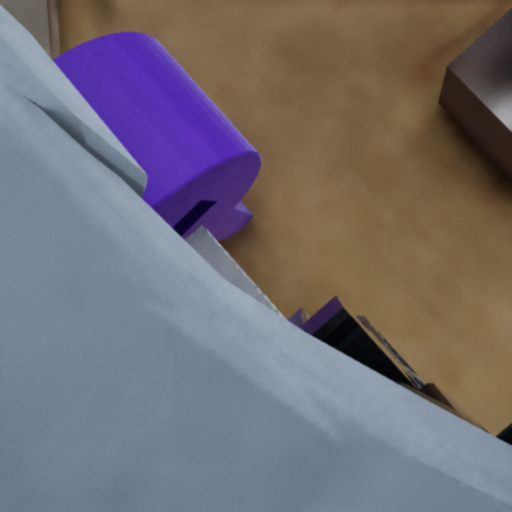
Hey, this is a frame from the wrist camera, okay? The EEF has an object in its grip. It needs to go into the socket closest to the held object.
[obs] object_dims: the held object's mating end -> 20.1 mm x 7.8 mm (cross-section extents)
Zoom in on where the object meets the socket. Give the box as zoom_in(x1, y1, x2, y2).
zoom_in(70, 120, 270, 320)
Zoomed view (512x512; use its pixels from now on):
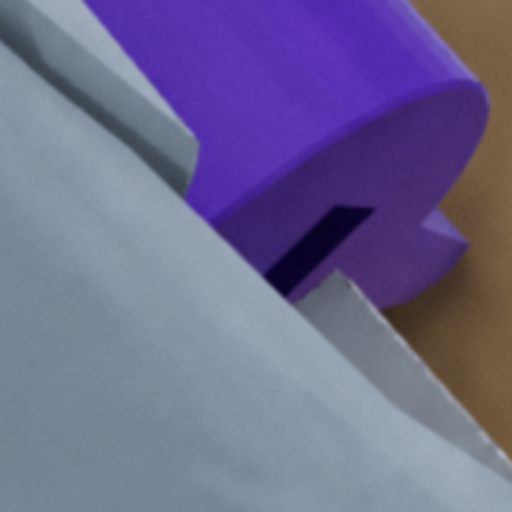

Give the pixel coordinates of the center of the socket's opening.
[272, 289]

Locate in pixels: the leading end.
[267, 335]

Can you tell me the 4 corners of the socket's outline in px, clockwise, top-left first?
[163, 373], [334, 205], [377, 208], [217, 363]

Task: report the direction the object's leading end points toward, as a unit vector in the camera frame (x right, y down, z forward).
[-0.65, -0.74, 0.18]

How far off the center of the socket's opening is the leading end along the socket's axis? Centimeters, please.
0.4 cm

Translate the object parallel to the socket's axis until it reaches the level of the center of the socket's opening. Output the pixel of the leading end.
[242, 305]

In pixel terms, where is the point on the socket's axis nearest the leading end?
[297, 318]

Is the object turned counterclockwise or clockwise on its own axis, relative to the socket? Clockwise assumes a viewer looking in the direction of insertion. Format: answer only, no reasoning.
Clockwise

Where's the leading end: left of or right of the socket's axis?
Left

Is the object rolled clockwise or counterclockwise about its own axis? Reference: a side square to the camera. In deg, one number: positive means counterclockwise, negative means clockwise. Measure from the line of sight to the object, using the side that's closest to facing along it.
+7

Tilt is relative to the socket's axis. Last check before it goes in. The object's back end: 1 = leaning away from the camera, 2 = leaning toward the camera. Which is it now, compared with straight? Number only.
2

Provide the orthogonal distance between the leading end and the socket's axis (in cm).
0.4
